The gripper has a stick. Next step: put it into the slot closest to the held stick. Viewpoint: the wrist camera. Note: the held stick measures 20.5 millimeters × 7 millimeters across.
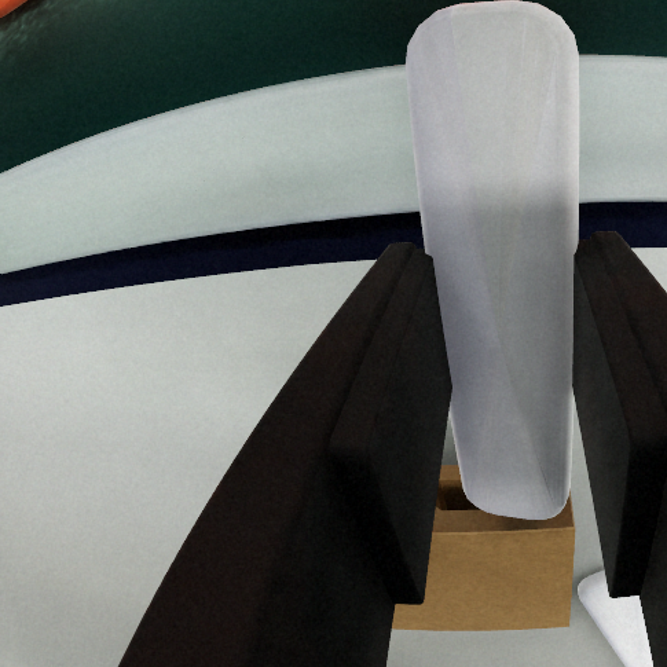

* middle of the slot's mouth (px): [483, 493]
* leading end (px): [517, 508]
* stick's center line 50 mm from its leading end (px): [501, 286]
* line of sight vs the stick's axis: 37 degrees
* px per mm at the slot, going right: 4.5
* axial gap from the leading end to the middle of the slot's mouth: 6.6 mm
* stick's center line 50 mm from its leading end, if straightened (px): [499, 283]
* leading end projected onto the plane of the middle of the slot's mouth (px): [518, 527]

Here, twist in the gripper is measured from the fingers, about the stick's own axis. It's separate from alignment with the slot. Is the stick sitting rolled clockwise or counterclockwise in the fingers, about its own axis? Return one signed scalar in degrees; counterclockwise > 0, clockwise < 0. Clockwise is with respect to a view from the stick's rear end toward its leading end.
-13

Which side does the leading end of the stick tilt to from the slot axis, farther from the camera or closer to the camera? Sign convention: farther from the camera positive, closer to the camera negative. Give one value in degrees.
1

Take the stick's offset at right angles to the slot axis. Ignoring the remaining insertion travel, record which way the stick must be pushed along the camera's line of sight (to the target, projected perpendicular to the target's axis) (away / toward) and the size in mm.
Away, 10.5 mm

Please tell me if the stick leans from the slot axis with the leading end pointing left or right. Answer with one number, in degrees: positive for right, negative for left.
0

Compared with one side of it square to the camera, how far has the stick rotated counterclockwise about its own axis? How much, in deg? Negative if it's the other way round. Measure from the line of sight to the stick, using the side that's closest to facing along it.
-15

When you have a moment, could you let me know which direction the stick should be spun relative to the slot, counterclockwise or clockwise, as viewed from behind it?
Counterclockwise

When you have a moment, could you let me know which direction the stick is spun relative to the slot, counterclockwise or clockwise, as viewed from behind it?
Clockwise
